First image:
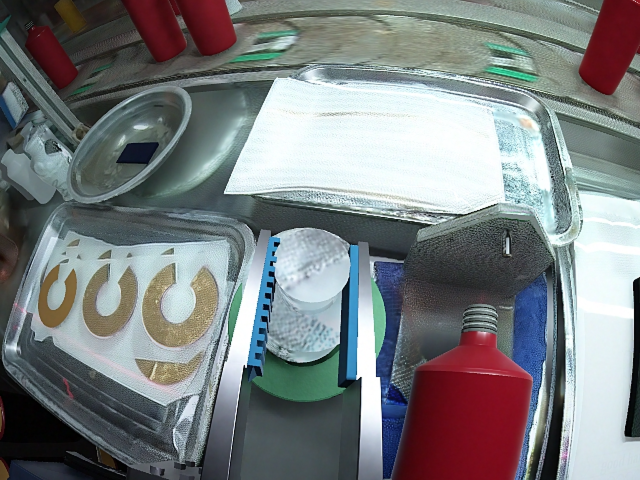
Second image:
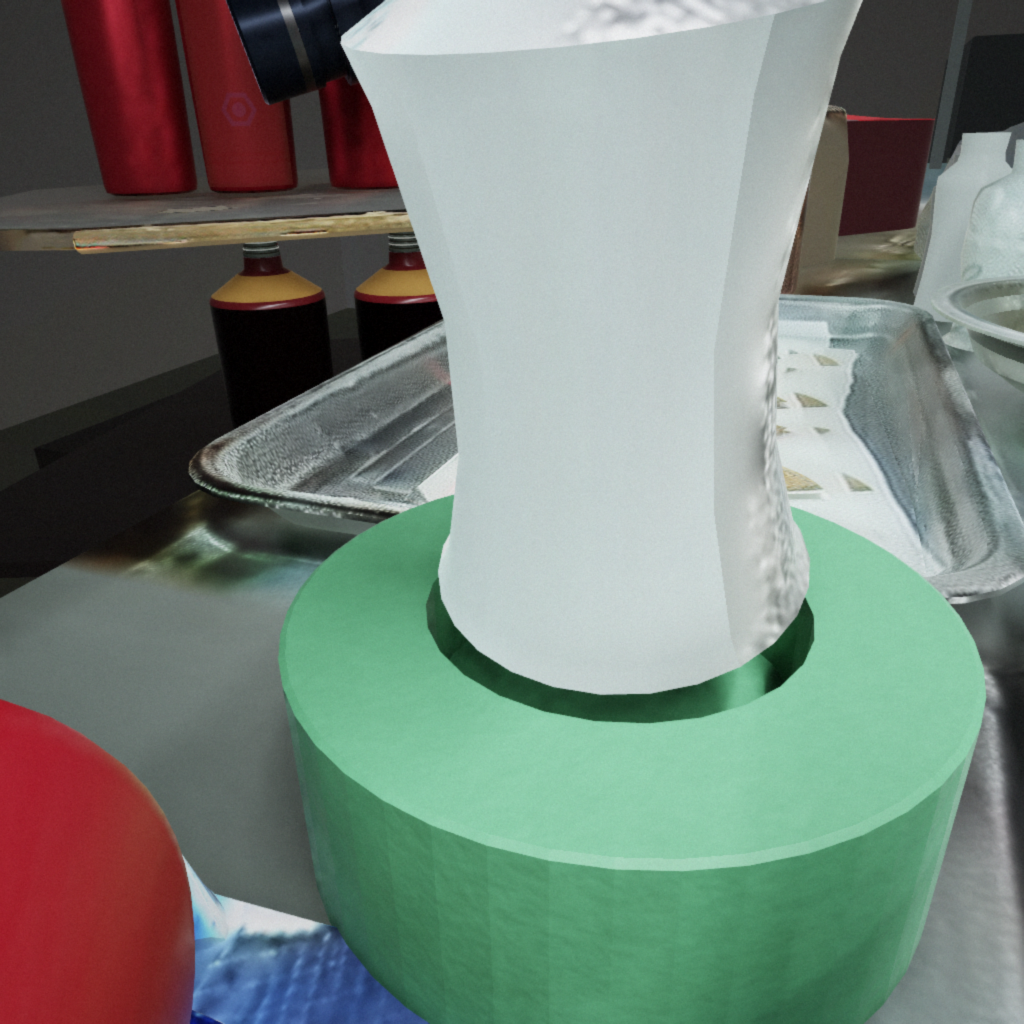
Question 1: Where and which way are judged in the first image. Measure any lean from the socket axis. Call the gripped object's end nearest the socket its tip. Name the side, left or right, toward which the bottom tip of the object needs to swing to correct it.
right
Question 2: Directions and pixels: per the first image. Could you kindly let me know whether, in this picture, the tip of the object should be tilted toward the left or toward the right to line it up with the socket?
The tip should be tilted toward the right.
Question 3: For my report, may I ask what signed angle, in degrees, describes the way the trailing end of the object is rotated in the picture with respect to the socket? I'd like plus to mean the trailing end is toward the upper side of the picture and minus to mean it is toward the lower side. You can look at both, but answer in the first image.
-3°
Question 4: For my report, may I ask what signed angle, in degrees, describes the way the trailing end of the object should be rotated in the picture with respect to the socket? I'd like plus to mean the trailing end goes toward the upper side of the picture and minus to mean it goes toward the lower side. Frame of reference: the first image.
+3°
